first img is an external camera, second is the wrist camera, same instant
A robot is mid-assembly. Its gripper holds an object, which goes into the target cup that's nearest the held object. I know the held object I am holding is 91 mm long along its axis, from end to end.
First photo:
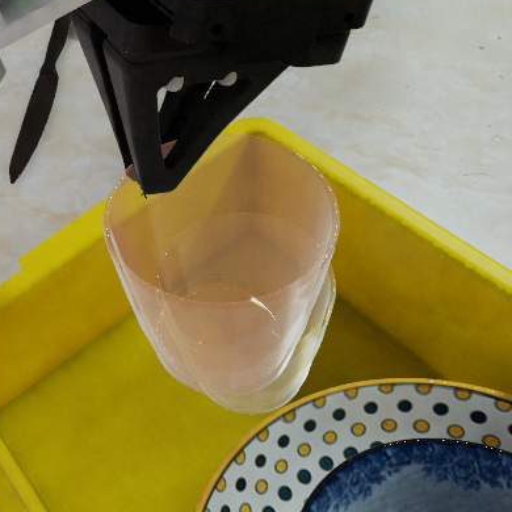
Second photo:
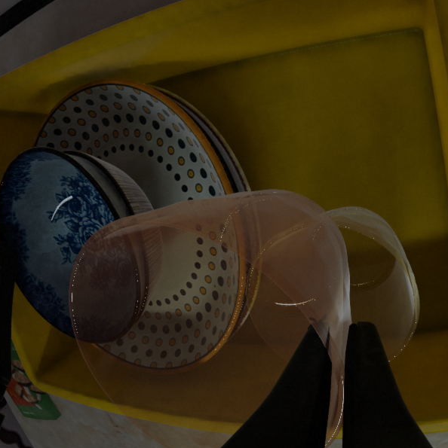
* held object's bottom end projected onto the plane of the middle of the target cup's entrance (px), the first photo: [221, 337]
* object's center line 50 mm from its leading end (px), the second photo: [240, 304]
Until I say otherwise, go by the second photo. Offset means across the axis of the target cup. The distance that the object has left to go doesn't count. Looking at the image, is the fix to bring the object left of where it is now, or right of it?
The fix is to bring it right.
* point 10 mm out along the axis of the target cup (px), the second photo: [325, 316]
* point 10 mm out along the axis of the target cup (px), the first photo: [240, 268]
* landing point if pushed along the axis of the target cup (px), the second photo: [282, 253]
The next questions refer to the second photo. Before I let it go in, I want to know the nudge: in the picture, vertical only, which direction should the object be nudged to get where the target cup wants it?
Down
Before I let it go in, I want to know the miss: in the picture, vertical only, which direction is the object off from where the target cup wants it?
Up
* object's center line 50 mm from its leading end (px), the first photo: [218, 273]
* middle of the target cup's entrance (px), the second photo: [329, 306]
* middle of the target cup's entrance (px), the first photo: [241, 279]
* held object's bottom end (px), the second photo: [280, 254]
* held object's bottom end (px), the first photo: [221, 335]
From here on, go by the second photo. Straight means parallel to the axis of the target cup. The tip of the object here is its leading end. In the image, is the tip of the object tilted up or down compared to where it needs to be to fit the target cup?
up
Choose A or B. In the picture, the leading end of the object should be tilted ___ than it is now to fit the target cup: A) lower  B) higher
A
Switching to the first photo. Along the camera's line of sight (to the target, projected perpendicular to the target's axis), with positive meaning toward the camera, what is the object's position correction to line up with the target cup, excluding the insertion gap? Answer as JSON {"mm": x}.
{"mm": -31.5}
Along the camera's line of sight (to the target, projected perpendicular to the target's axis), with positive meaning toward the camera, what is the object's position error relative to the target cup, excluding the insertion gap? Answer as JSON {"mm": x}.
{"mm": 31.5}
